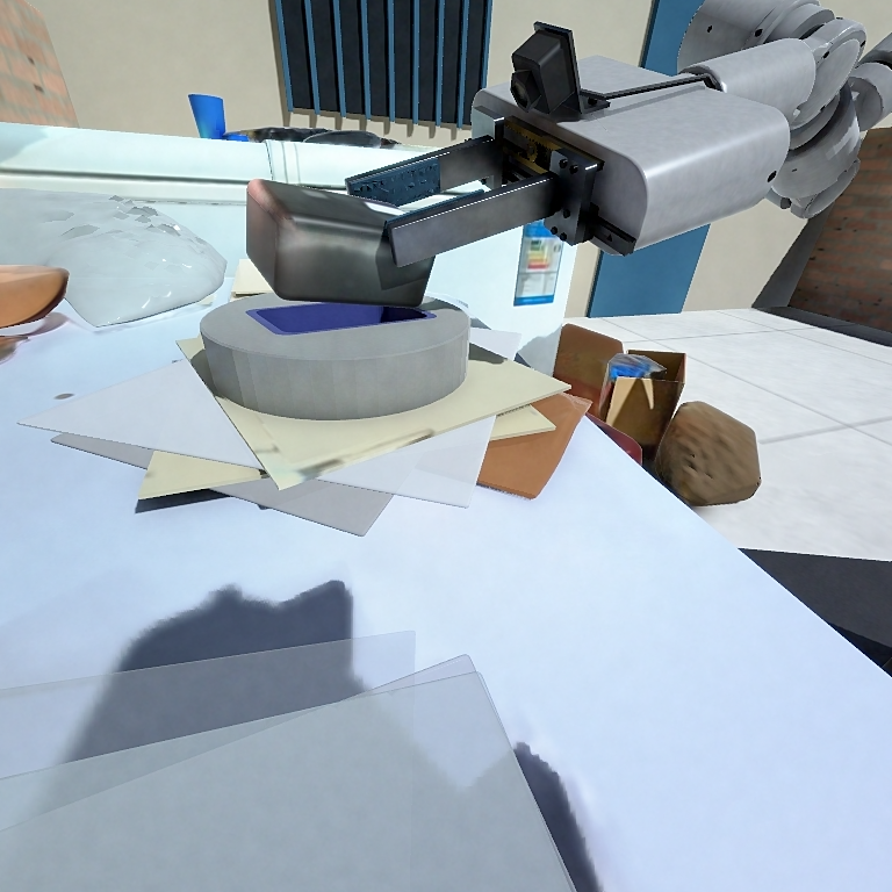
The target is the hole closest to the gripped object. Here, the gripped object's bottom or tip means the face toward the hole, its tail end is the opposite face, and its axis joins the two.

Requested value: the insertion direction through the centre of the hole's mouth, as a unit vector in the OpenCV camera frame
[-0.05, 0.85, 0.53]
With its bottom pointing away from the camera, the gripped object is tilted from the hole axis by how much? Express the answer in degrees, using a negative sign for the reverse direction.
13
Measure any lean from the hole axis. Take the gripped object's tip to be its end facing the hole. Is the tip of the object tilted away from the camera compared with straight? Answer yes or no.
yes
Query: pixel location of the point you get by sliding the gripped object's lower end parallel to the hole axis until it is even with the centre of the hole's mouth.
(339, 315)
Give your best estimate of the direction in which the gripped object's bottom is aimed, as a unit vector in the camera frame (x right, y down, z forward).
[-0.31, 0.71, 0.63]
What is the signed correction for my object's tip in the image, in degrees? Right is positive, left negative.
13°
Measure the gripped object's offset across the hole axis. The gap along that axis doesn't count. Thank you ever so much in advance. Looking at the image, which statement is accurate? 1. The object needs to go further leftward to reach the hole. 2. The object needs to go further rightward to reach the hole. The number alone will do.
2
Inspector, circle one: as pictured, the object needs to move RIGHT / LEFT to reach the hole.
Right
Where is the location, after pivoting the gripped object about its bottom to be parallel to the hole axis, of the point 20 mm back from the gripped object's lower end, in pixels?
(333, 246)
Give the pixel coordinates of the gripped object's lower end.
(337, 286)
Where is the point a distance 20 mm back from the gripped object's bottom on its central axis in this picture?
(343, 249)
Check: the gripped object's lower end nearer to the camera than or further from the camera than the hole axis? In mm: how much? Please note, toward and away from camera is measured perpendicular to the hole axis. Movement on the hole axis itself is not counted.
Unclear from this view: somewhere between 8 mm nearer and 3 mm further. I'd look again from closer, or from another side.
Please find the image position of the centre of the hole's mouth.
(343, 313)
